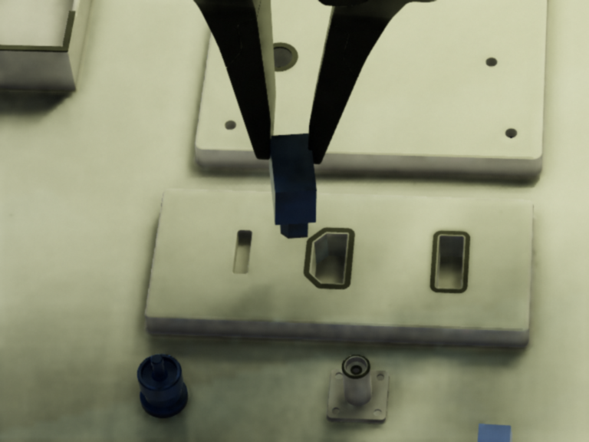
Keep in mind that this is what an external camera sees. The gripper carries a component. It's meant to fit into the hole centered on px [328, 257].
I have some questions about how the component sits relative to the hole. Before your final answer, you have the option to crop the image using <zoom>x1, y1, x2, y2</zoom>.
<zoom>220, 130, 410, 320</zoom>
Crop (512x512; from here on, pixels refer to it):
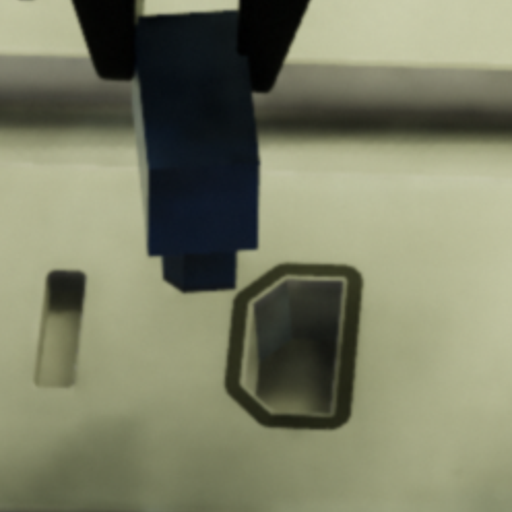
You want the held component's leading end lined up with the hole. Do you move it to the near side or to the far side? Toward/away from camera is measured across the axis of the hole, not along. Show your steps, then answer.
Leading end at (193, 232), hole at (292, 345)
Gap along the axis ≈ 20.7 mm
Pushed straight in, it lands at (205, 340)
Its miss has a component of 12.9 px to the far side
Scale that way ≈ 7.08 px/mm
Offset = 12.9 / 7.08 = 1.8 mm
=> Near side
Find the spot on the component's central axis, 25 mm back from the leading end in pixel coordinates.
(195, 95)
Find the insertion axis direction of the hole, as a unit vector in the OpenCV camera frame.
[0.06, 0.60, 0.80]
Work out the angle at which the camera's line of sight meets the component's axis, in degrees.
36°
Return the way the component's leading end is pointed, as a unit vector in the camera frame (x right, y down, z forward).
[-0.01, 0.59, 0.81]
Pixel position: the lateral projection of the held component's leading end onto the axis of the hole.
(282, 236)
